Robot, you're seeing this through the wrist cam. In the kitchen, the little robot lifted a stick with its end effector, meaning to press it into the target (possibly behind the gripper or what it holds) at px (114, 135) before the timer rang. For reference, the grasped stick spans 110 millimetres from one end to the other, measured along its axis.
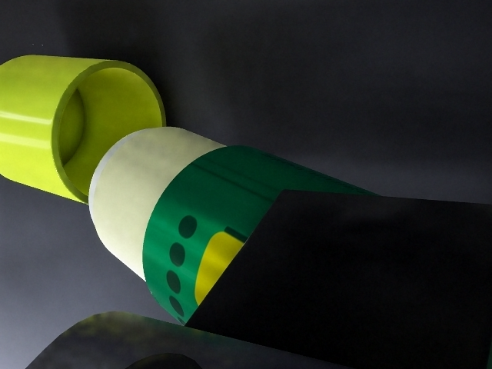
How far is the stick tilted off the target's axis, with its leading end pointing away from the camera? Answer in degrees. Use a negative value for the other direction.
+12.5

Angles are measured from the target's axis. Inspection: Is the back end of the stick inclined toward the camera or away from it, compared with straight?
The back end is inclined 12.5° toward the camera.

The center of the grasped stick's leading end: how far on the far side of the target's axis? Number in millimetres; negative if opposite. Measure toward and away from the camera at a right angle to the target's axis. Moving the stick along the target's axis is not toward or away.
-0.8

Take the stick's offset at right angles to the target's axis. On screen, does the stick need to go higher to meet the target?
Yes

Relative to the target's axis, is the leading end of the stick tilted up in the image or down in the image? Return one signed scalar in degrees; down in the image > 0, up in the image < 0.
-8.5

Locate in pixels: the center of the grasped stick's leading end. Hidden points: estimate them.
(147, 189)

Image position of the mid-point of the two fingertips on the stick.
(411, 353)

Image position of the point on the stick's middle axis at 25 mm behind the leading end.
(224, 235)

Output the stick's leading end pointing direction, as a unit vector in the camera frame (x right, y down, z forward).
[-0.62, -0.29, 0.73]

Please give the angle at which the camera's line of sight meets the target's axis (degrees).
41.4°

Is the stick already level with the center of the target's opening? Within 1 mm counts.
no

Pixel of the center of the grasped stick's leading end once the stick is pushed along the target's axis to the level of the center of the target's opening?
(102, 177)

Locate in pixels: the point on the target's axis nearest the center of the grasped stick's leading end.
(160, 144)
